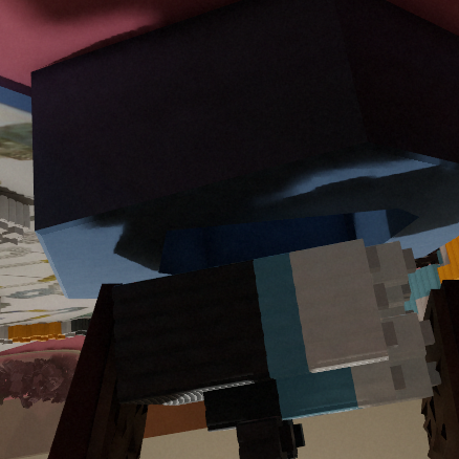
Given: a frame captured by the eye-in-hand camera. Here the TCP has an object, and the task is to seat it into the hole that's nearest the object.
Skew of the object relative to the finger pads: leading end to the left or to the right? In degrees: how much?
8° left
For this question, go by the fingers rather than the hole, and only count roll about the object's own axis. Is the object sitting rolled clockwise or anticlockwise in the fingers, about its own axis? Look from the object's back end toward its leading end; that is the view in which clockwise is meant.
anticlockwise
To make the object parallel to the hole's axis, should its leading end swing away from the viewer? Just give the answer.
no
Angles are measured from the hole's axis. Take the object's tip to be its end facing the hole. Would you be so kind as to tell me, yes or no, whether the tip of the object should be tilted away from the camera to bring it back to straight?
No
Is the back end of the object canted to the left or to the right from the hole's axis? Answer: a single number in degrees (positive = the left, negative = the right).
+1
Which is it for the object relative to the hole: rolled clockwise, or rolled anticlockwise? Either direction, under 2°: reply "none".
anticlockwise
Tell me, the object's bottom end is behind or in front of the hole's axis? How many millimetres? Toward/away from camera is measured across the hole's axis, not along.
9 mm in front
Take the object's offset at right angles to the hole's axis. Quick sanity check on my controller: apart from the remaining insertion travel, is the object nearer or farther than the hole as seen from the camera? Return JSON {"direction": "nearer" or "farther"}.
{"direction": "nearer"}
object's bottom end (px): [278, 281]
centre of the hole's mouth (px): [282, 248]
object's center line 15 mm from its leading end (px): [291, 367]
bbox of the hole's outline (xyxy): [158, 209, 415, 277]
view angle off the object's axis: 78°
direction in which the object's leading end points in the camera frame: [-0.15, -0.91, 0.39]
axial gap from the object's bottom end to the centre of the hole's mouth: 8 mm
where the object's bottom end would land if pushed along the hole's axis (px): [271, 239]
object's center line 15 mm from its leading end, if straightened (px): [292, 367]
